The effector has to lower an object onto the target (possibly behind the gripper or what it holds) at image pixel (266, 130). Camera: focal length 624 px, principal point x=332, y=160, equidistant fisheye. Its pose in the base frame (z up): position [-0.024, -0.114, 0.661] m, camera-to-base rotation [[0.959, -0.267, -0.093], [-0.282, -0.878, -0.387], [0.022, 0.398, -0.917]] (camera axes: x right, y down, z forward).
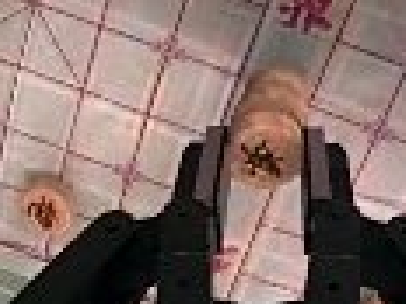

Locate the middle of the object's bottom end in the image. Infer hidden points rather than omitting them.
x=265, y=141
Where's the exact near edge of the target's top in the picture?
x=274, y=95
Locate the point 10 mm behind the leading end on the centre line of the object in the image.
x=265, y=159
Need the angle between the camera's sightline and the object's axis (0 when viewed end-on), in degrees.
35 degrees
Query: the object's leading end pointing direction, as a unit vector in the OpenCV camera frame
[-0.06, -0.60, 0.80]
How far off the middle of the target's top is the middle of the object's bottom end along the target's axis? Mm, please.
Hard to tell at this size: roughly 3 to 25 mm. A closer look would help.
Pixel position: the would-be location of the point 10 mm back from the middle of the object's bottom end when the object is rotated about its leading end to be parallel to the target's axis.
x=263, y=153
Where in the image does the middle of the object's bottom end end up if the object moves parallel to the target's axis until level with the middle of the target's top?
x=267, y=134
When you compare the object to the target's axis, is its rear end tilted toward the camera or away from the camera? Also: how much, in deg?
Unclear from this view: probably between 13 degrees toward and 17 degrees away. A closer look or another angle would help.
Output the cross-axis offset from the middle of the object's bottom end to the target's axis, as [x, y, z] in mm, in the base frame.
[0.3, 1.6, 0.0]
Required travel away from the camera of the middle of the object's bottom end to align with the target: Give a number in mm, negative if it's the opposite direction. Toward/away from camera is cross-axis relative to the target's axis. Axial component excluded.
-2
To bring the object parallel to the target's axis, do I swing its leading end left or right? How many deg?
Unclear from this view: somewhere between 1 degree left and 27 degrees right. A closer look or another angle would help.
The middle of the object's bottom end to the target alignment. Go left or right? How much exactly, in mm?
left, 1 mm
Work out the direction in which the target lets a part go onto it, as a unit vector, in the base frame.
[0.00, 0.00, -1.00]
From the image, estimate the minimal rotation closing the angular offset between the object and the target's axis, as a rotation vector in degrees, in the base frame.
[-14, 2, 0]
